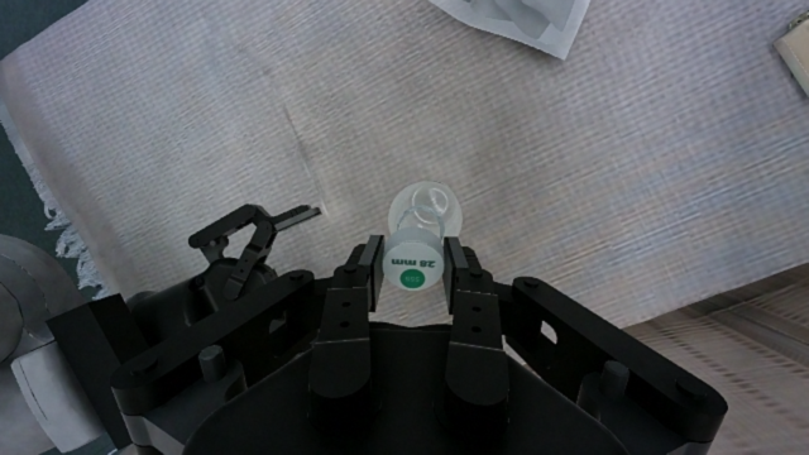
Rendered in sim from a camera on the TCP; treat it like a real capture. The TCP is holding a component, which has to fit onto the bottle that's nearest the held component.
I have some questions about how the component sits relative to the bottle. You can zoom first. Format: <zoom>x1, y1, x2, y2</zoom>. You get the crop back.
<zoom>350, 190, 480, 320</zoom>
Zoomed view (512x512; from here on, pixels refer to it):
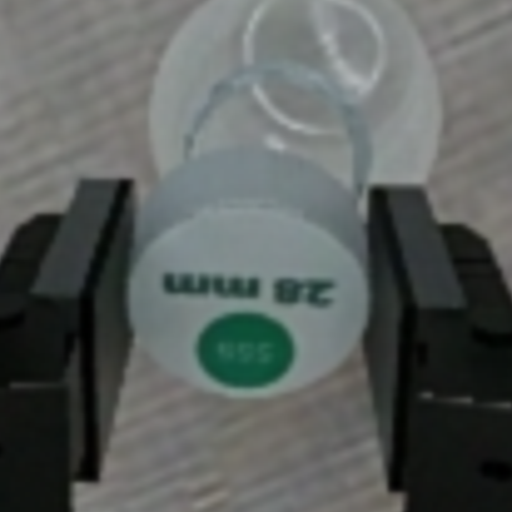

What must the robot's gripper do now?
Tilt the component's rear end 3.9 deg left and 23.0 deg up in the image, pivoting on its leading end. Shift the component 4.9 mm up in the image. Then guide it straight on.
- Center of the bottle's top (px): (270, 171)
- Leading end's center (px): (249, 245)
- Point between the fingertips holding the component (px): (248, 271)
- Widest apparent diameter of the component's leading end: 235 px
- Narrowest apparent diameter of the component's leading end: 193 px
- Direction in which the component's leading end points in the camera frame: [0.04, -0.51, 0.86]
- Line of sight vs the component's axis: 34.9 deg

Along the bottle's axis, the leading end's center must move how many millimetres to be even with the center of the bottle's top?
Hard to tell when looking along the axis: about 22 to 43 mm. A side view would settle it.
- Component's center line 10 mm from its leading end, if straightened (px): (242, 261)
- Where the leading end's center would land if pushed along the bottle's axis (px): (268, 201)
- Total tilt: 23.4 deg
